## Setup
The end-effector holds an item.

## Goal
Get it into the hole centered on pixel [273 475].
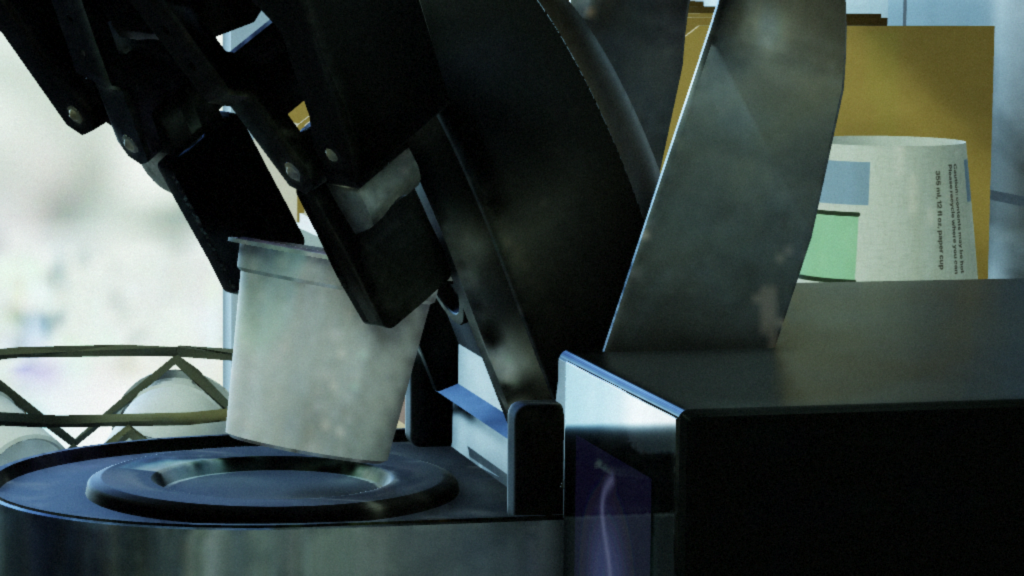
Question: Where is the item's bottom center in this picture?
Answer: (306, 449)
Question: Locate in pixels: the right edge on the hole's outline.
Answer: (393, 475)
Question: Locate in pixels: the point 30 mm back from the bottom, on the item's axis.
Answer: (329, 317)
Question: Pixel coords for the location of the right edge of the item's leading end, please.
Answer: (387, 463)
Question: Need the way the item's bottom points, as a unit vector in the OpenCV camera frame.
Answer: [-0.18, 0.98, 0.01]
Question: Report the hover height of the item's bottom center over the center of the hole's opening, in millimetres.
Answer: 8 mm
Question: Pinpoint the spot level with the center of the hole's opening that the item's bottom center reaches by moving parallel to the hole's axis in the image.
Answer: (306, 485)
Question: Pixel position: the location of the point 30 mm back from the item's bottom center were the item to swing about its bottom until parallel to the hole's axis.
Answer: (306, 316)
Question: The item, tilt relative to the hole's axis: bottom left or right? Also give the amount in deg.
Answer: left, 10 degrees
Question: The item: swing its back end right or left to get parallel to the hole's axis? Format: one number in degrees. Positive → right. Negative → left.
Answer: -10
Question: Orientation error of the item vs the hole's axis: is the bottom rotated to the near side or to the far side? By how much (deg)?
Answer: near side, 6 degrees
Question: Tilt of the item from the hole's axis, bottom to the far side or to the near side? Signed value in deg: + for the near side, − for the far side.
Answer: +6
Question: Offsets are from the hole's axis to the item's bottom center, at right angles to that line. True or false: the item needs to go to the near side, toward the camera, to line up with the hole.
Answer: False
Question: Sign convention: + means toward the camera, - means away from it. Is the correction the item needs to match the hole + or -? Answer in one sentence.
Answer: The correction is -.
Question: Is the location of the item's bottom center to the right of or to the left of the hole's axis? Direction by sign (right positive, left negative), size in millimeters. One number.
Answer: +7
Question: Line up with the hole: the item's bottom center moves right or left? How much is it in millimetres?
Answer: left, 7 mm
